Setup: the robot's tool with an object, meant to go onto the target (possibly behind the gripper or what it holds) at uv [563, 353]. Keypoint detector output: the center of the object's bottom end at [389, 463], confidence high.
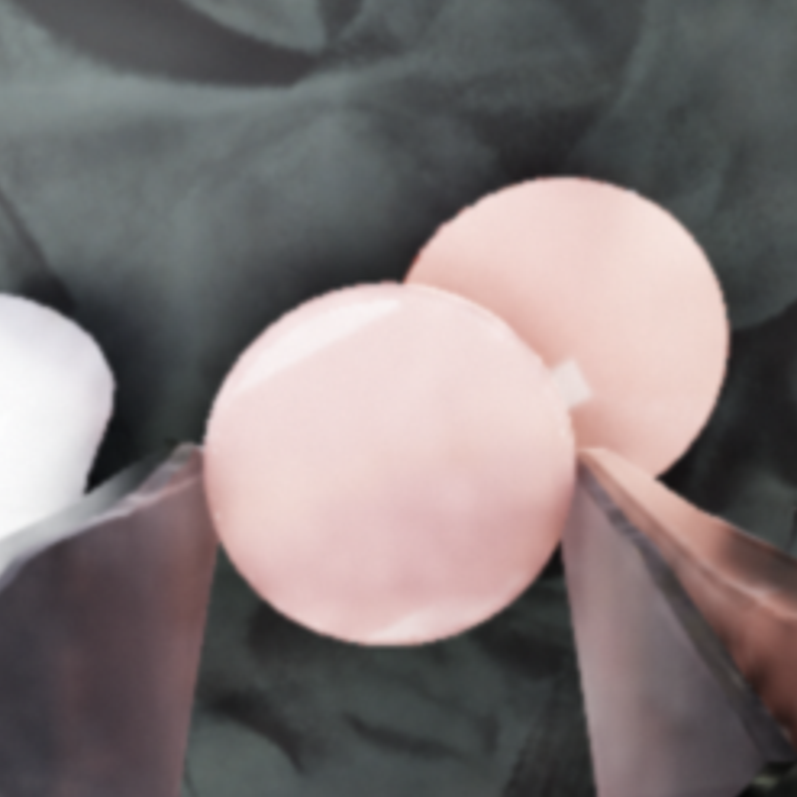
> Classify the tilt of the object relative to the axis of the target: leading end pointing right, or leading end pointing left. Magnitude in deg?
2° left
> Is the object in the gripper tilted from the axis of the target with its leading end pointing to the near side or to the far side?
Far side
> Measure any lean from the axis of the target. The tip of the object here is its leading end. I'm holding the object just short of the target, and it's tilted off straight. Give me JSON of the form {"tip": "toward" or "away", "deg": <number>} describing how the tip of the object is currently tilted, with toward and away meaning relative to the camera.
{"tip": "away", "deg": 6}
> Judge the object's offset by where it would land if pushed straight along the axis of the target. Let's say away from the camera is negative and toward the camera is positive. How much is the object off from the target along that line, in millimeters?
-7 mm
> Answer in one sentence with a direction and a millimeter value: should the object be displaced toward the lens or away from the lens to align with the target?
It should be displaced 7 mm toward the lens.
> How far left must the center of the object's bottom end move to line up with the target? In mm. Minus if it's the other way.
-32
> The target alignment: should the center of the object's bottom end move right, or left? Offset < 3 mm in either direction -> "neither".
Right
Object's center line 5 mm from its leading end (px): [389, 472]
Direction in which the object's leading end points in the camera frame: [-0.04, -0.20, 0.98]
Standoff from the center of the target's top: 8 mm
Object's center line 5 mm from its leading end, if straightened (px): [389, 476]
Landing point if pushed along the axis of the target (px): [389, 445]
